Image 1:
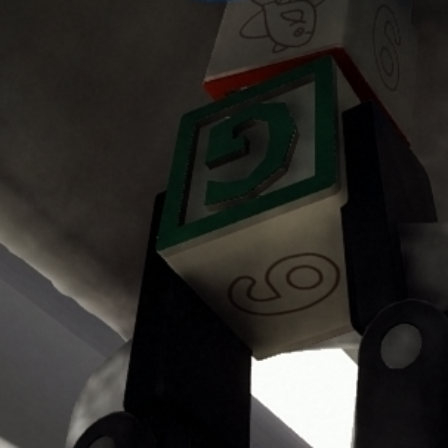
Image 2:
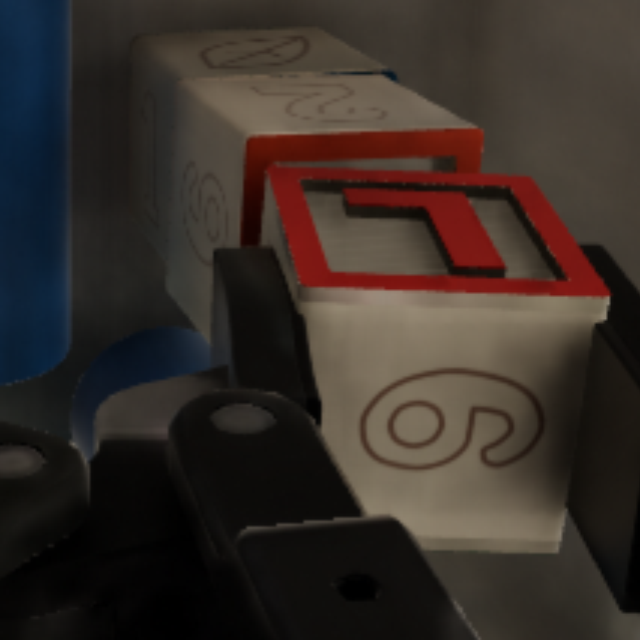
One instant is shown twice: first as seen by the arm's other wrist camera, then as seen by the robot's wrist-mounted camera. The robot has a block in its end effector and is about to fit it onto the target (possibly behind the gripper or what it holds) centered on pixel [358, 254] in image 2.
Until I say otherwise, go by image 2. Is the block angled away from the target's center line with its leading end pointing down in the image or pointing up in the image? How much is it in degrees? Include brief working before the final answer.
Leading end at (382, 288)
20 mm back along its center line: (415, 377)
If it were straight, that would be at (458, 357)
The difference has a component of 18.1 px down in the image
At about 8.97 px/mm, that's 18.1 / 8.97 = 2.0 mm
Its back end leans asin(2.0 / 20) = 6° that way, so its leading end points up in the image
Answer: up, 6°

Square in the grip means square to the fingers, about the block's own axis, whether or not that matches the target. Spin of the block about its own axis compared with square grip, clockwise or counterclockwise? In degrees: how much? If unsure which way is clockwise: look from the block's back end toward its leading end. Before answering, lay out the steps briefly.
Across its leading end, its midline runs from (254, 284) to (510, 293)
Square in the fingers, that would run from (254, 289) to (511, 287)
So it's rolled about 3° clockwise
Answer: clockwise, 3°

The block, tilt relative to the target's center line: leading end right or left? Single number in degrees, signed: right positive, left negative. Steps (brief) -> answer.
Leading end at (382, 288)
20 mm back along its center line: (415, 377)
If it were straight, that would be at (458, 357)
The difference has a component of 39.9 px left
At about 9.15 px/mm, that's 39.9 / 9.15 = 4.4 mm
Its back end leans asin(4.4 / 20) = 13° that way, so its leading end points right
Answer: 13

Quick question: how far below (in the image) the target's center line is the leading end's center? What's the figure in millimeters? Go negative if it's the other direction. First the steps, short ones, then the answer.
Leading end at (382, 288), target at (358, 254)
Gap along the axis ≈ 6.6 mm
Pushed straight on, it lands at (361, 269)
Its miss has a component of 15.0 px down in the image
Scale that way ≈ 8.0 px/mm
Offset = 15.0 / 8.0 = 1.9 mm
Answer: 1.9
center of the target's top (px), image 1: (307, 118)
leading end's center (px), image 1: (295, 141)
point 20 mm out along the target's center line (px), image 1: (291, 213)
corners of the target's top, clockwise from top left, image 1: (199, 85), (341, 48), (413, 149), (279, 176)
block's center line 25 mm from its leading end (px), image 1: (293, 255)
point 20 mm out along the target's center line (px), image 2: (429, 317)
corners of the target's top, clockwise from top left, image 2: (246, 135), (486, 127), (461, 363), (231, 380)
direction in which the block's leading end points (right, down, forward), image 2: [-0.01, -0.42, 0.91]
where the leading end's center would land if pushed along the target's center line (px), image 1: (300, 112)

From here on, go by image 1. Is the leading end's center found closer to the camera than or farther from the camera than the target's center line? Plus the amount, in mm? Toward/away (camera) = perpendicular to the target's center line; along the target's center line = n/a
closer, 1.2 mm

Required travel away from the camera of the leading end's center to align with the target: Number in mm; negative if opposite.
1.2
